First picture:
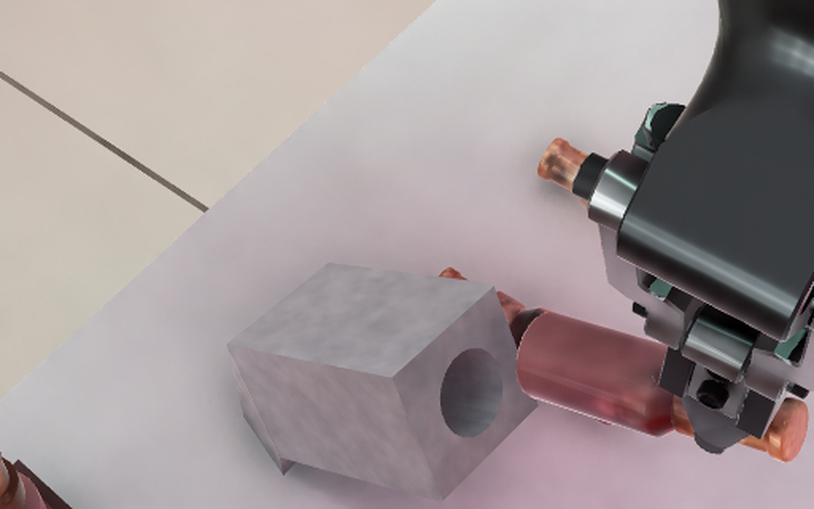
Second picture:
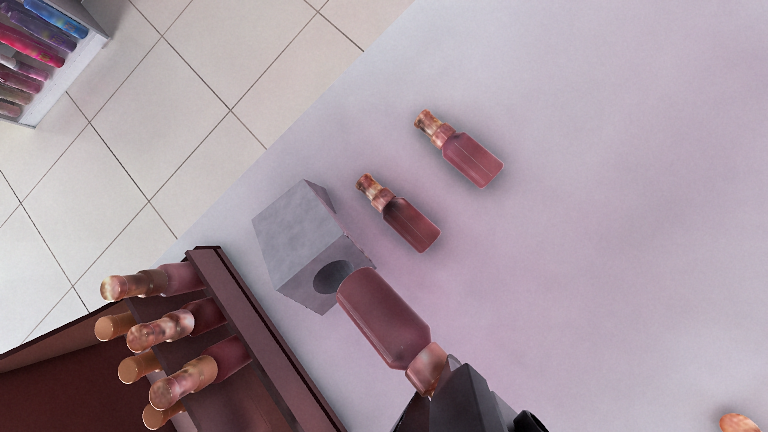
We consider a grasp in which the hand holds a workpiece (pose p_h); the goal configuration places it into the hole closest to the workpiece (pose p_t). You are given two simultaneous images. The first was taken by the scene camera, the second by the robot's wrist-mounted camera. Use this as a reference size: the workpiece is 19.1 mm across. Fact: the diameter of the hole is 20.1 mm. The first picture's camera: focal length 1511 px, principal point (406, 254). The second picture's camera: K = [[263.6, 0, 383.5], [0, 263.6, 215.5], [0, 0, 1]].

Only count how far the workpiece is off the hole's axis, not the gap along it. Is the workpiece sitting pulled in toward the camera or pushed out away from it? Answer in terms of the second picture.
Pulled in toward the camera, 10 mm.
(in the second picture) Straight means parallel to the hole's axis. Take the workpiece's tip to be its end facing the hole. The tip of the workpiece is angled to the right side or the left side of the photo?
It is angled to the left side.
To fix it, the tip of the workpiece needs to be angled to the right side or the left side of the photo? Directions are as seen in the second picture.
It needs to be angled to the right side.
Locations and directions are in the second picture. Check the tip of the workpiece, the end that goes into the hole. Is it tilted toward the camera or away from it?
Toward the camera
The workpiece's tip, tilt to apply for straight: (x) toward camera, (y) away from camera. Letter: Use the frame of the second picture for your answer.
y
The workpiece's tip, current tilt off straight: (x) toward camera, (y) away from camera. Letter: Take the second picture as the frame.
x
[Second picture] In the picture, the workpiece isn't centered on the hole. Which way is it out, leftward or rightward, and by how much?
Rightward, 6 mm
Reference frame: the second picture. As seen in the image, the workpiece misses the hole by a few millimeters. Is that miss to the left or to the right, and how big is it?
To the right, 6 mm
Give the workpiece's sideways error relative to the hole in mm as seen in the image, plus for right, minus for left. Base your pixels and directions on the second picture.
+6 mm
